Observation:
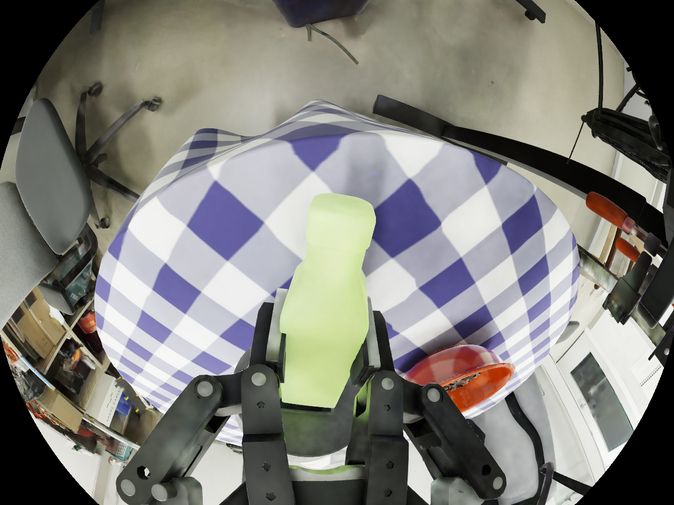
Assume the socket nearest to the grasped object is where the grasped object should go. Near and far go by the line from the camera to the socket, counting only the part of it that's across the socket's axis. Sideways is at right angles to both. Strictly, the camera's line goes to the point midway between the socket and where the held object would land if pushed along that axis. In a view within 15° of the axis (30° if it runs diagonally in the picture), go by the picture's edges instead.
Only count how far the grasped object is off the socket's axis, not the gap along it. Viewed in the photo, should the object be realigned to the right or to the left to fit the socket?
Left
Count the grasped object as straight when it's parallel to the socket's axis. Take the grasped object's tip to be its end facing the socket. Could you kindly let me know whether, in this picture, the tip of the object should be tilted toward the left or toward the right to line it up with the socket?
The tip should be tilted toward the left.
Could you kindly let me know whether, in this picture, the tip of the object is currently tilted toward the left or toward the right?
The tip is tilted toward the right.
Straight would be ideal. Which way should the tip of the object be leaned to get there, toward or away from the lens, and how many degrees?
Toward the lens, 4°
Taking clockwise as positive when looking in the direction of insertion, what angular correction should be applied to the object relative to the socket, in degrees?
-6°
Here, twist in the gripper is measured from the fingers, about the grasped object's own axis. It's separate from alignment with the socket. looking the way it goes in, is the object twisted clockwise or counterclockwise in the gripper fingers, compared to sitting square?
clockwise
